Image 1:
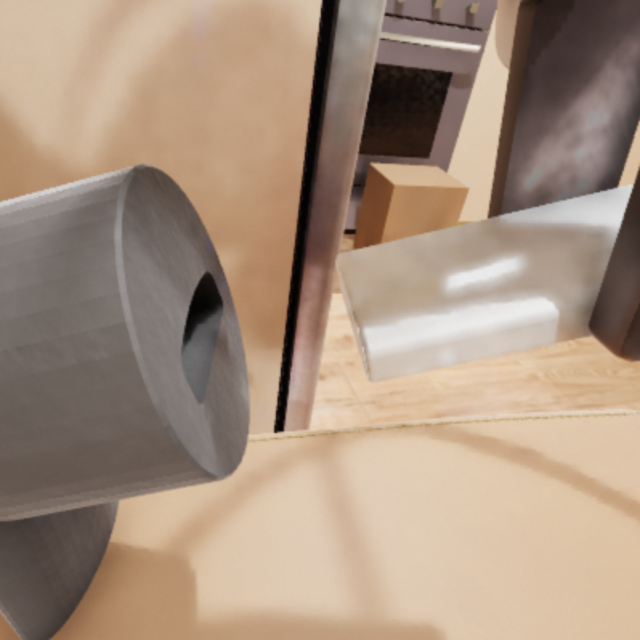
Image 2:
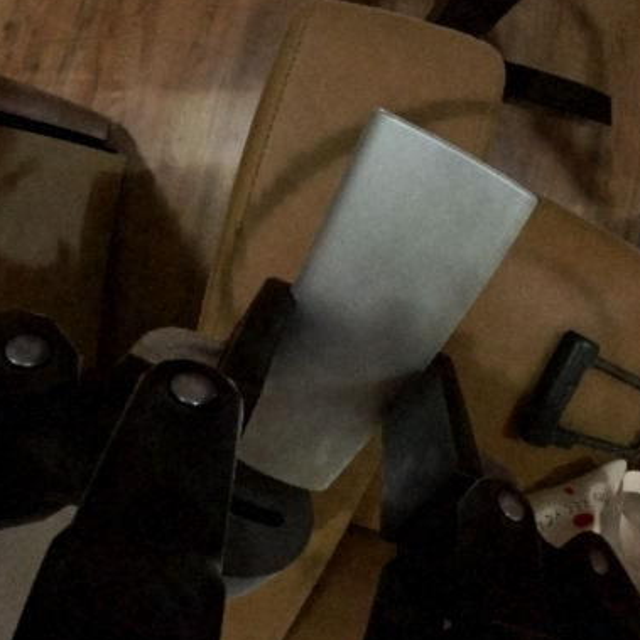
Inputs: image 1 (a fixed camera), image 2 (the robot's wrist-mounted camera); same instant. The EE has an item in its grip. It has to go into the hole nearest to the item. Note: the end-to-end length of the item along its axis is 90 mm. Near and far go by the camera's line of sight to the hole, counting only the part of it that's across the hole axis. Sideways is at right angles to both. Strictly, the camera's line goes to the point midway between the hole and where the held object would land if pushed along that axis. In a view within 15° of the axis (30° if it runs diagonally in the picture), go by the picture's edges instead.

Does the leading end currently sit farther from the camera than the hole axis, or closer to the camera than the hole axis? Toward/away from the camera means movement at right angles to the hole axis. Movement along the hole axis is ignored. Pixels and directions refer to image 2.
farther
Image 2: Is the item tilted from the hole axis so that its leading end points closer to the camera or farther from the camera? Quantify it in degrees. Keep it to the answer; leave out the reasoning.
0.6° closer
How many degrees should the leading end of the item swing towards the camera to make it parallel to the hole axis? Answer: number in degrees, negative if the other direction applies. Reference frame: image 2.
-0.6
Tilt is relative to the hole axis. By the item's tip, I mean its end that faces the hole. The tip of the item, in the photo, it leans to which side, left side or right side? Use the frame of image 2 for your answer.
right
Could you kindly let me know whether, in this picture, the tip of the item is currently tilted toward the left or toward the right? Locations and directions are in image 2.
The tip is tilted toward the right.
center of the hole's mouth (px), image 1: (204, 324)
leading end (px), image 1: (348, 305)
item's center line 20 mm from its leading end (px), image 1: (467, 278)
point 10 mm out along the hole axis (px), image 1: (259, 312)
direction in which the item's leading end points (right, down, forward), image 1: [-0.97, 0.22, 0.06]
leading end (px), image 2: (275, 464)
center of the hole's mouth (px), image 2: (240, 500)
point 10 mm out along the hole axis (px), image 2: (249, 487)
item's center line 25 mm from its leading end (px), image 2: (310, 410)
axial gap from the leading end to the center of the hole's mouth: 25.2 mm
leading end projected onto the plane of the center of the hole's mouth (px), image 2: (248, 500)
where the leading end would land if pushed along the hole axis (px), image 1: (204, 338)
